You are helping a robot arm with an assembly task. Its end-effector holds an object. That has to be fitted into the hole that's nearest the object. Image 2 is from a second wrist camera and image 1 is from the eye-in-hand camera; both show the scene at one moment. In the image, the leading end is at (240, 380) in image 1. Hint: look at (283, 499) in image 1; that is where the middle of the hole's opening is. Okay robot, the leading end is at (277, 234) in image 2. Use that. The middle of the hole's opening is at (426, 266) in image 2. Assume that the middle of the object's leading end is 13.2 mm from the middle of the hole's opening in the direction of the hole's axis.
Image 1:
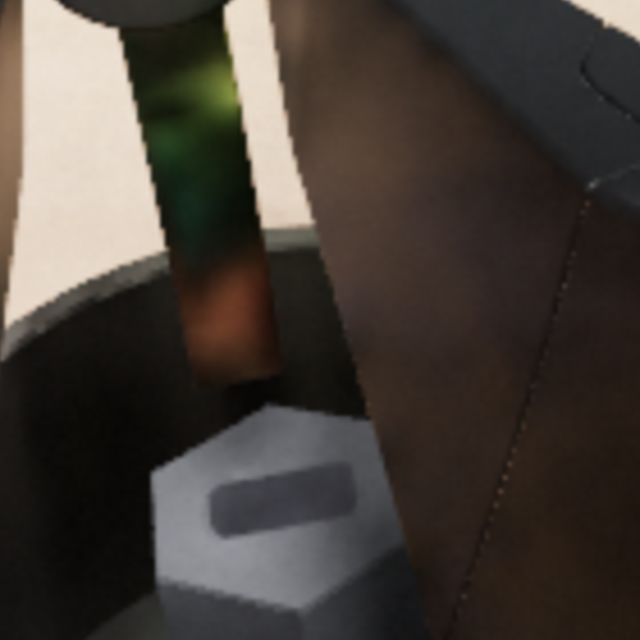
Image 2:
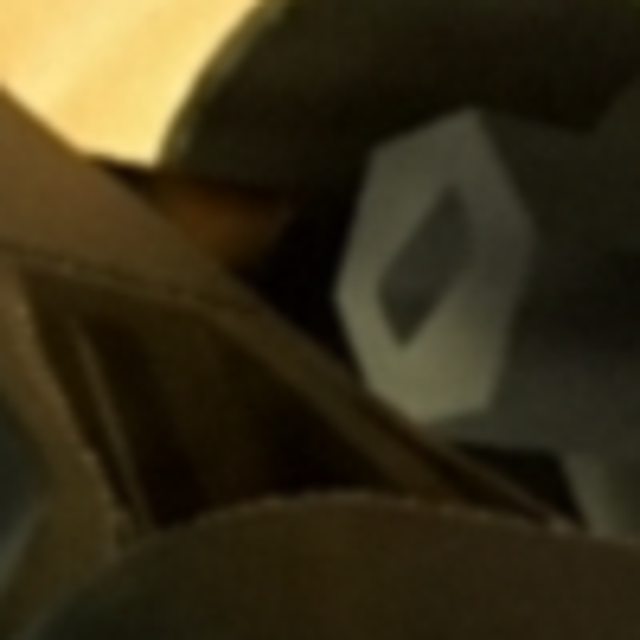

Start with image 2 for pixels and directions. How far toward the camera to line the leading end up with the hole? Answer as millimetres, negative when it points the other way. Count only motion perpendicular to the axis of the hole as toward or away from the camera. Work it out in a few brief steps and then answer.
Image 2: leading end at (277, 234), hole at (426, 266)
Image 1: leading end at (240, 380), hole at (283, 499)
Let g be the gap along the axis, d the offset away from image 2's camera, and s the offset downward in image 2
s ≈ -0.4 mm
In image 2 it looks 12.5 mm out along the axis: 0.81 g + 0.59 d = 12.5
In image 1 it looks -1.8 mm across the axis (right is positive): -0.67 d - 0.74 s = -1.8
Solving: g = 13.2 mm, d = 3.1 mm
Answer: 3.1

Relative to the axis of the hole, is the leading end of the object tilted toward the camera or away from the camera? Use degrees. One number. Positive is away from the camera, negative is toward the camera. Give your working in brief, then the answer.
If it were straight, the object would be seen about 59° from end-on
It's seen about 58° from end-on
Its rear end leans 59 - 58 = 1° toward the camera, so its leading end points away from the camera
Answer: 1
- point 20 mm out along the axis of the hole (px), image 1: (252, 335)
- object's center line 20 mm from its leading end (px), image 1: (205, 197)
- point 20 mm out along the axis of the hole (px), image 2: (225, 229)
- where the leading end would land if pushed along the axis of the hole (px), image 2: (405, 258)
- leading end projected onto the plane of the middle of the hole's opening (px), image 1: (261, 485)

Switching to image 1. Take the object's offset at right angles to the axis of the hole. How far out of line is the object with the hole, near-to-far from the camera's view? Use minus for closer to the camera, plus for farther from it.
+2.6 mm

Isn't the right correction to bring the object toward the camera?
Yes
